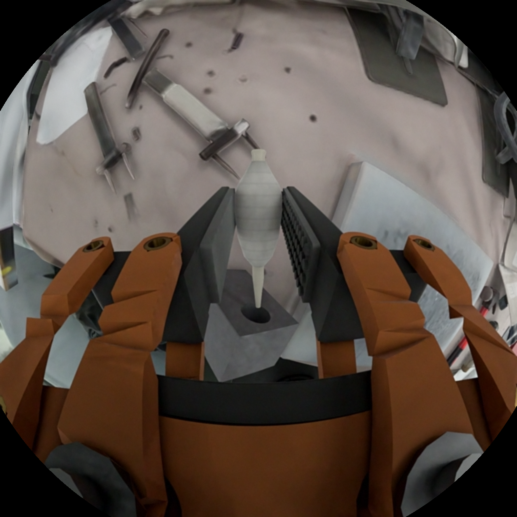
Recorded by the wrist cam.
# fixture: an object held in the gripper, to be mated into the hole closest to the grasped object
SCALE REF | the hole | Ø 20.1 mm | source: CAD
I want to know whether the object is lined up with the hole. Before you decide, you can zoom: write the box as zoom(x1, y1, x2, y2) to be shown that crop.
zoom(200, 170, 380, 350)
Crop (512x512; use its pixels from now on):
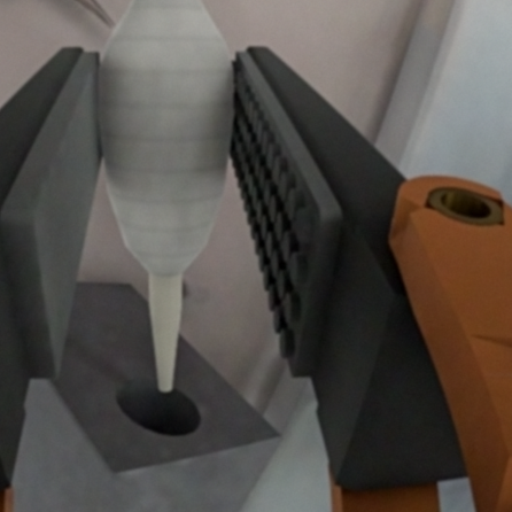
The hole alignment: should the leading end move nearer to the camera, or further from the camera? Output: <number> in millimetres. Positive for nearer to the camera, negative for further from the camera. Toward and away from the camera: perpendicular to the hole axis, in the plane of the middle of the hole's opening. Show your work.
Leading end at (165, 388), hole at (158, 405)
Gap along the axis ≈ 4.4 mm
Pushed straight in, it lands at (158, 403)
Its miss has a component of 2.0 px further from the camera
Scale that way ≈ 2.45 px/mm
Offset = 2.0 / 2.45 = 0.8 mm
=> 0.8
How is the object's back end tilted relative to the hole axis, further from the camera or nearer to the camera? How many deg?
5° nearer
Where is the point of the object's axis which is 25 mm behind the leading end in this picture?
(165, 284)
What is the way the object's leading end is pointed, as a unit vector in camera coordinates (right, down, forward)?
[0.00, 0.93, 0.36]
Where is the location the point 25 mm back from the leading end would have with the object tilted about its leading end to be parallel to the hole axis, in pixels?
(207, 290)
